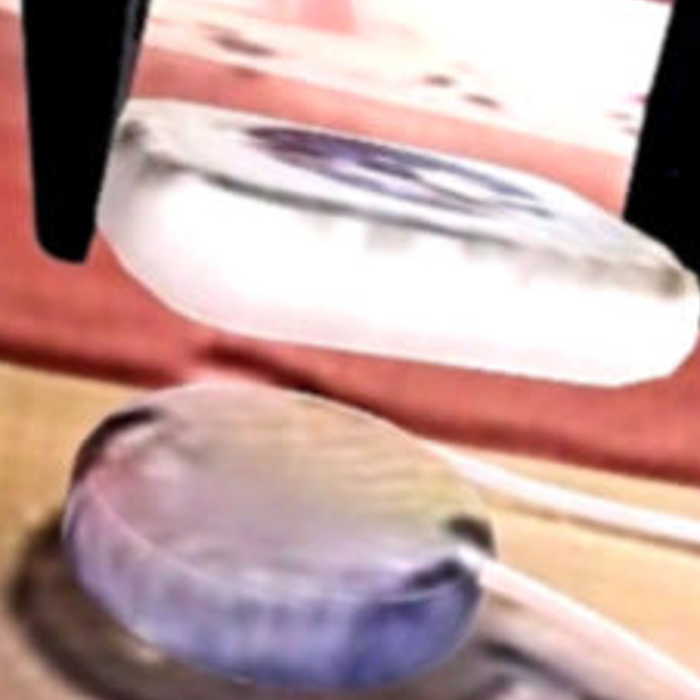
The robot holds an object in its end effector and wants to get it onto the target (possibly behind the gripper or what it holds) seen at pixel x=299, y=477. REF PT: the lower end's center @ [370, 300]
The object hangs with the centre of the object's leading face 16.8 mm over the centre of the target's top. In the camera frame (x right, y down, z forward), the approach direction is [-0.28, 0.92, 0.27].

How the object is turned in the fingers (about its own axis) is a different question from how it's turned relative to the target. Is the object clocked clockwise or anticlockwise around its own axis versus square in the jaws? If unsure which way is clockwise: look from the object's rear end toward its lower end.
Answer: anticlockwise

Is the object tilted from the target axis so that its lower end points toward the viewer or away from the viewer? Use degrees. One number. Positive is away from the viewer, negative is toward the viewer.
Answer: -8.1

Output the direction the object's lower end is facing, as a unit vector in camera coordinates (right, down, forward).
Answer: [-0.26, 0.96, 0.14]

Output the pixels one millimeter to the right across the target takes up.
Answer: 12.2

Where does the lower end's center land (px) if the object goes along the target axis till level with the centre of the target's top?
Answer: [320, 483]

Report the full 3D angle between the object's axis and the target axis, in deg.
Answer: 8.1 degrees
